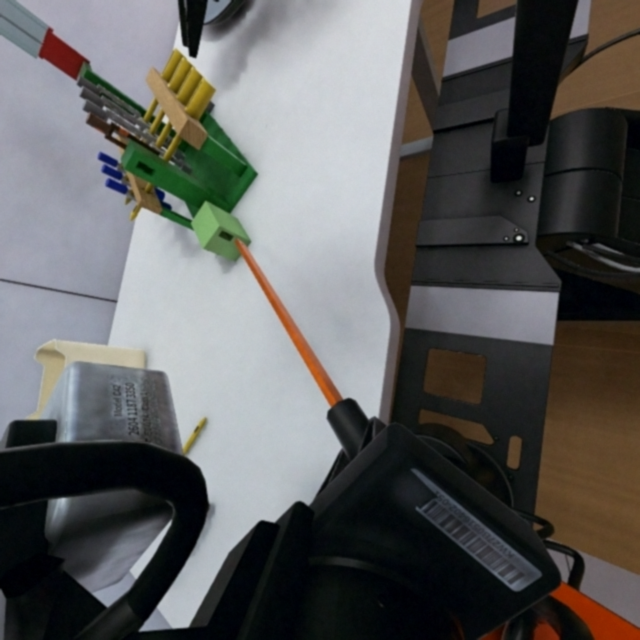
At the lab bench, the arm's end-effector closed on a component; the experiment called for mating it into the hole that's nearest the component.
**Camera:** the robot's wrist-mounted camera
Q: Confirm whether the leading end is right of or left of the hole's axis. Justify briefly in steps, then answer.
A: Leading end at (237, 239), hole at (226, 236)
Gap along the axis ≈ 14.7 mm
Pushed straight in, it lands at (233, 232)
Its miss has a component of 8.3 px right
Scale that way ≈ 0.81 px/mm
Offset = 8.3 / 0.81 = 10.2 mm
Answer: right
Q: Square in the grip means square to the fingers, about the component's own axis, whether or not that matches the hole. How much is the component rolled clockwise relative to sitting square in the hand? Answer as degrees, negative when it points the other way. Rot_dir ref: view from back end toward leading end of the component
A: 9
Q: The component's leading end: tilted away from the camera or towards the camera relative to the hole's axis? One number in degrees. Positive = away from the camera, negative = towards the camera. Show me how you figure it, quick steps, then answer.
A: If it were straight, the component would be seen about 40° from end-on
It's seen about 27° from end-on
Its back end leans 40 - 27 = 13° towards the camera, so its leading end points away from the camera
Answer: 13
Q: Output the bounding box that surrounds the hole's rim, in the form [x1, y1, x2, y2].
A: [217, 230, 234, 241]
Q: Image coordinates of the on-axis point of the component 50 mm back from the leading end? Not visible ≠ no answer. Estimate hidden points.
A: (248, 257)
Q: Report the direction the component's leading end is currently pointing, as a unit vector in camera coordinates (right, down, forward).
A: [-0.44, -0.60, 0.67]
